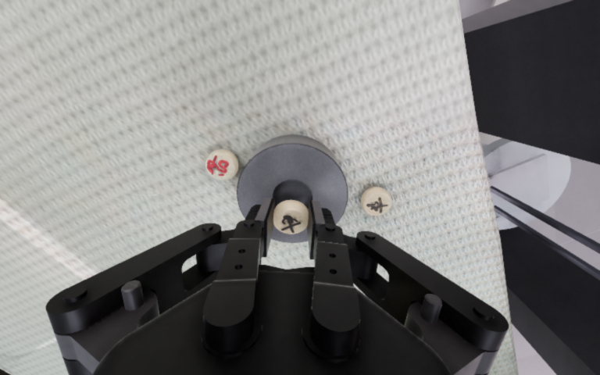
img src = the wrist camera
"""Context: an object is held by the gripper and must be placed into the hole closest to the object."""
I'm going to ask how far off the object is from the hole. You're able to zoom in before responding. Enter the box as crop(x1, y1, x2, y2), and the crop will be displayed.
crop(250, 150, 350, 250)
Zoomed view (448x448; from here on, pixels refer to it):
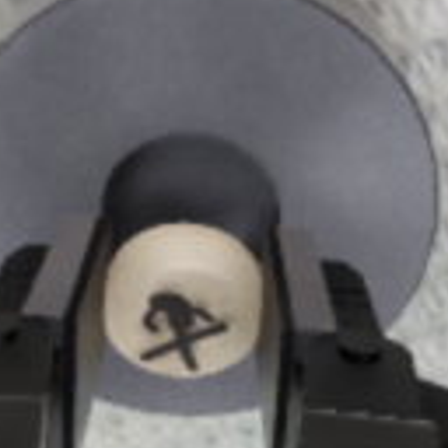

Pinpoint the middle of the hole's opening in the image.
(190, 215)

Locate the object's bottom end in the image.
(185, 277)

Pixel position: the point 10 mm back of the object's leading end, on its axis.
(182, 323)

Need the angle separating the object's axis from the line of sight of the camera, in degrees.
43

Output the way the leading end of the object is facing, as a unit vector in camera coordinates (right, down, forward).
[0.01, -0.60, 0.80]

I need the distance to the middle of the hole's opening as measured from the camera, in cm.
17.3 cm

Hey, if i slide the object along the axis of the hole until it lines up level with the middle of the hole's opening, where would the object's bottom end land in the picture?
(187, 240)

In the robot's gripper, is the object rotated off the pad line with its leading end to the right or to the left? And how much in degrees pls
0°

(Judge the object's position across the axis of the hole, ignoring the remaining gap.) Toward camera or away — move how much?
4.6 mm toward the camera.

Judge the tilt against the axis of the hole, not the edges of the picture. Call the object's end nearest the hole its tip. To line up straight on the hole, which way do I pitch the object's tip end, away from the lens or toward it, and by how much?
Away from the lens, 12°
